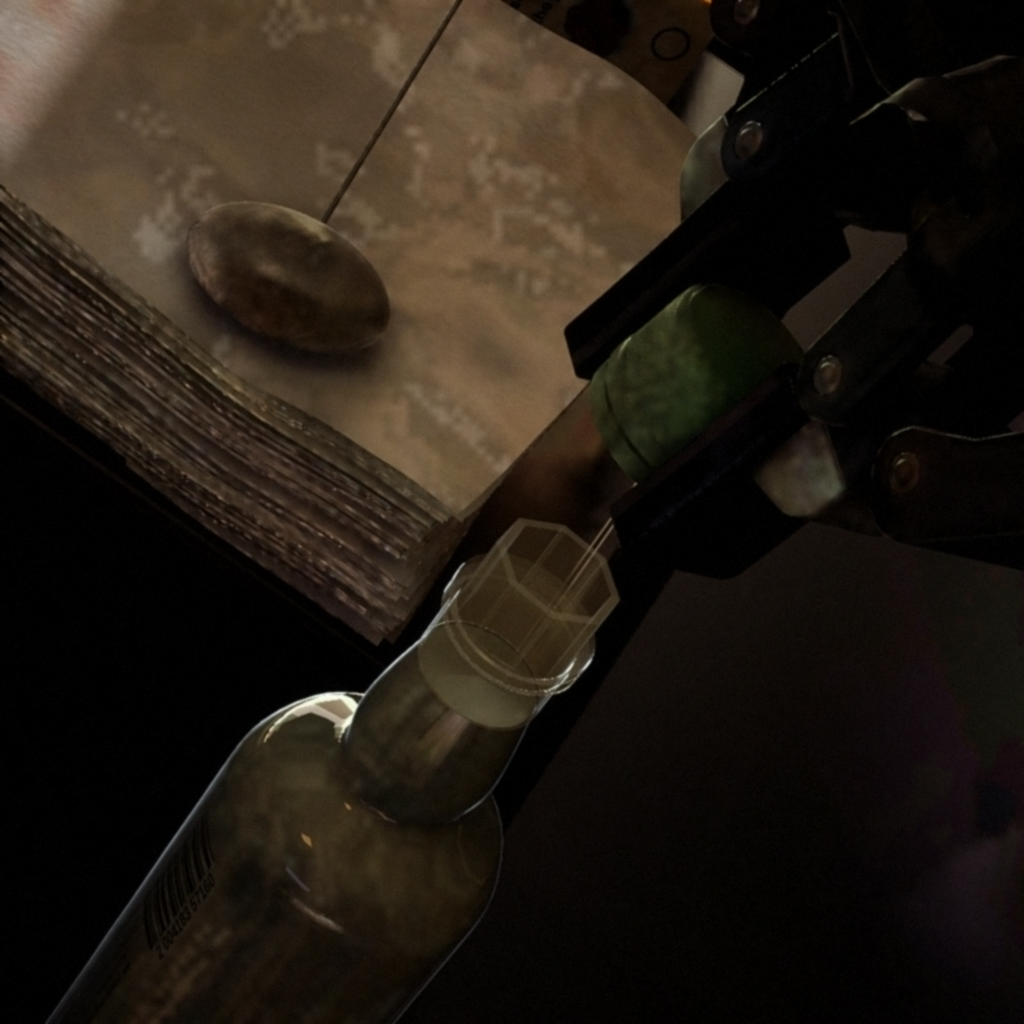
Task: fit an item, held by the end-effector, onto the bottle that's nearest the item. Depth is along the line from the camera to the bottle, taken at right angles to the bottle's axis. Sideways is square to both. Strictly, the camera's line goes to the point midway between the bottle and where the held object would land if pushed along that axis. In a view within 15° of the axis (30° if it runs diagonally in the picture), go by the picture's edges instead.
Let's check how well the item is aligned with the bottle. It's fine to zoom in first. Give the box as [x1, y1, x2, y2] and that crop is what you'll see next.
[380, 300, 830, 750]
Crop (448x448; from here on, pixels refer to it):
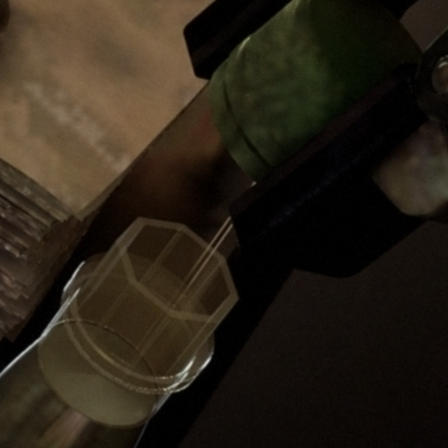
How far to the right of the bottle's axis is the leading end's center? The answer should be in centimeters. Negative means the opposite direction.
0.0
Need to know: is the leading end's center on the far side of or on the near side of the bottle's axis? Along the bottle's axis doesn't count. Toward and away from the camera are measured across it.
near side
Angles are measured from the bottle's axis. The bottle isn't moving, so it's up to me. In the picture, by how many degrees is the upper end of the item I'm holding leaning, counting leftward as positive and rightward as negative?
-10°
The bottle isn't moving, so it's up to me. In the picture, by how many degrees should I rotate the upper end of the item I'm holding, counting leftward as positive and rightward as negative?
10°
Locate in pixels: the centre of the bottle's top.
(177, 269)
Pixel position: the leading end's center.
(277, 134)
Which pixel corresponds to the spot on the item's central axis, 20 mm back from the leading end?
(372, 54)
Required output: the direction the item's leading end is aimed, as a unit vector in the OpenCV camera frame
[-0.61, 0.53, 0.59]
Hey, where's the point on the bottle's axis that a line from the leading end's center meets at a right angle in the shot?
(289, 123)
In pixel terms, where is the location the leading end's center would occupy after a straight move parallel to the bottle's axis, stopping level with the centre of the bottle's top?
(165, 281)
